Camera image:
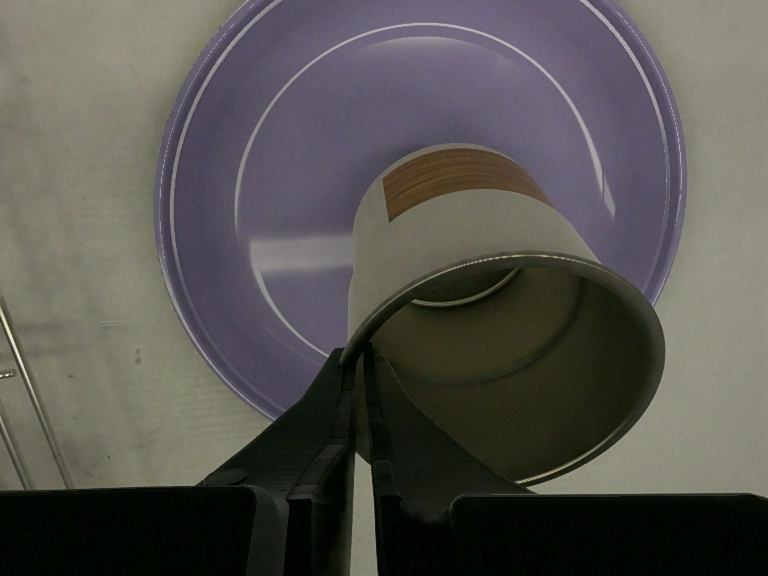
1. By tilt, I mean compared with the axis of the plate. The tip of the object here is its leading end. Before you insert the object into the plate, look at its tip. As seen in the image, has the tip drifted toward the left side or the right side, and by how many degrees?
The right side, 3 degrees

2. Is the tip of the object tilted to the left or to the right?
The tip is tilted to the right.

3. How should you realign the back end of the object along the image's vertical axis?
Tilt it up

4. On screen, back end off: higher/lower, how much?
Lower, 15°

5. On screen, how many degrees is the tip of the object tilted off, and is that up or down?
15°, up

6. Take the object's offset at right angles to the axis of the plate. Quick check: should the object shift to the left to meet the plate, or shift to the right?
It should shift to the left.

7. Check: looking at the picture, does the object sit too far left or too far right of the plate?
Too far right

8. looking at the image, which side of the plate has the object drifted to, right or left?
right

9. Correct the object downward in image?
Yes

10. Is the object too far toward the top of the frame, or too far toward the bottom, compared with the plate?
Too far toward the top

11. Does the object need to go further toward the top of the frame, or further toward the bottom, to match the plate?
Further toward the bottom
